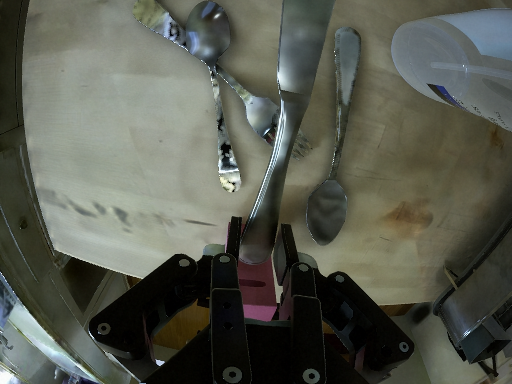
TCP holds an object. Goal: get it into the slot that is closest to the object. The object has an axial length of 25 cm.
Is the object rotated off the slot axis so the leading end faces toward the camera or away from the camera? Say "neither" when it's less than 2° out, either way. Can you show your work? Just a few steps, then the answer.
If it were straight, the object would be seen about 44° from end-on
It's seen about 34° from end-on
Its rear end leans 44 - 34 = 10° toward the camera, so its leading end points away from the camera
Answer: Away

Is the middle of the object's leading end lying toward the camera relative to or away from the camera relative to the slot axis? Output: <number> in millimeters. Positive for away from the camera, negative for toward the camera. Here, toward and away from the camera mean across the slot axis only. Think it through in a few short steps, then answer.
Leading end at (251, 263), slot at (249, 283)
Gap along the axis ≈ 14.9 mm
Pushed straight in, it lands at (248, 275)
Its miss has a component of 6.7 px away from the camera
Scale that way ≈ 0.97 px/mm
Offset = 6.7 / 0.97 = 6.9 mm
Answer: 6.9
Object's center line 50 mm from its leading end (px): (263, 217)
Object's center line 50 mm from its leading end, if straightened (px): (265, 207)
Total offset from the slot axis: 7.3 mm
